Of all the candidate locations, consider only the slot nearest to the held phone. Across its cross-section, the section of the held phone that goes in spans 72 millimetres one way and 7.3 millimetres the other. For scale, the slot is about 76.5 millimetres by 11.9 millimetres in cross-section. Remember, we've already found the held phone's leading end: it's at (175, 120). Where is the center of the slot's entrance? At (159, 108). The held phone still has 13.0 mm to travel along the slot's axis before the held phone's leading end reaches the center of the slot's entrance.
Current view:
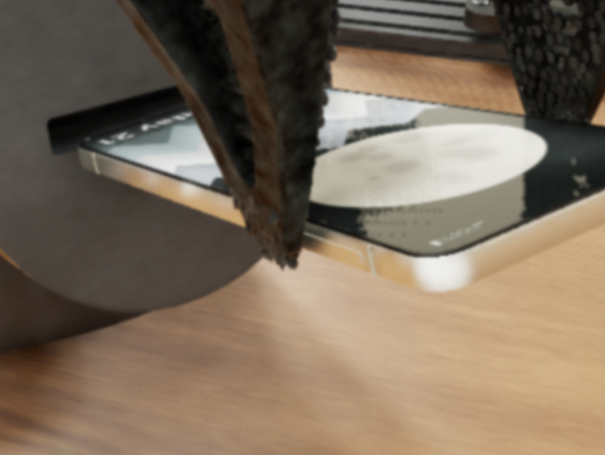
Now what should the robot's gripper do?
Roll the held phone 2° clockwise, as seen from its tail end. Shift the held phone 0.22 cm up in the image. Then slide it straight in.
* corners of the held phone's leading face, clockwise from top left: (78, 139), (260, 80), (265, 102), (84, 162)
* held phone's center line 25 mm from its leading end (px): (214, 129)
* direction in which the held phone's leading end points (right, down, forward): [-0.44, -0.11, 0.89]
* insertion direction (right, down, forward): [-0.44, -0.13, 0.89]
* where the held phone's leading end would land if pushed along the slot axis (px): (157, 115)
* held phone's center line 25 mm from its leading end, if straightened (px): (213, 131)
